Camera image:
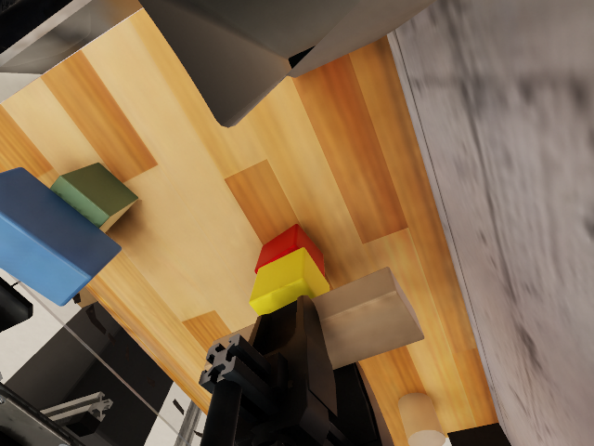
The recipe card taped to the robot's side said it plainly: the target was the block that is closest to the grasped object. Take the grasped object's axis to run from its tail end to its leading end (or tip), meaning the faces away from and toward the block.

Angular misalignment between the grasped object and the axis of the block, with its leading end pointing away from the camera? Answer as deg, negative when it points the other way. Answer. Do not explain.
-4
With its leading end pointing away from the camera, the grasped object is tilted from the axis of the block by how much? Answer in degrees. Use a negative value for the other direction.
-4
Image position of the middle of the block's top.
[290, 313]
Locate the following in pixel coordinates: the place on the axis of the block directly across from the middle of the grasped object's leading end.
[289, 322]
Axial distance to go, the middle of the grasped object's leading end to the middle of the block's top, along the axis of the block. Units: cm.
0.56 cm
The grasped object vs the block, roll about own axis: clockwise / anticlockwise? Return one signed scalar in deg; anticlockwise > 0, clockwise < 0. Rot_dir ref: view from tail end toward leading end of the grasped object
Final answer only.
1
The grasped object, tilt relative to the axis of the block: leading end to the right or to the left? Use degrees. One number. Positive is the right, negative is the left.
-1
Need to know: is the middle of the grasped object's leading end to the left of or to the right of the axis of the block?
right
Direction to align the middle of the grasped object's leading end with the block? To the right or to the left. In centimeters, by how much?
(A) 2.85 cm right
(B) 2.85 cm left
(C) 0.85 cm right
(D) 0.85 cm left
D
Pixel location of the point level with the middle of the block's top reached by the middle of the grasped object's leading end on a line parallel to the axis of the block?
[308, 317]
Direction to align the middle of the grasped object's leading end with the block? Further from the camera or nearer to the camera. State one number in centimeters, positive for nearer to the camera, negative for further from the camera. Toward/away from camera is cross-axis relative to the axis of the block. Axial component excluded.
0.17
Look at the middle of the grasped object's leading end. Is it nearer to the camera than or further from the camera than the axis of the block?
further
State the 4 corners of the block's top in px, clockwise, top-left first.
[246, 303], [302, 278], [333, 323], [280, 344]
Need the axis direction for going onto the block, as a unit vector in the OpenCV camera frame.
[0.04, -0.43, 0.90]
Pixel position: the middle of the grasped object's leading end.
[308, 326]
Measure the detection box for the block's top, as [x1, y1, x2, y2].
[246, 278, 333, 344]
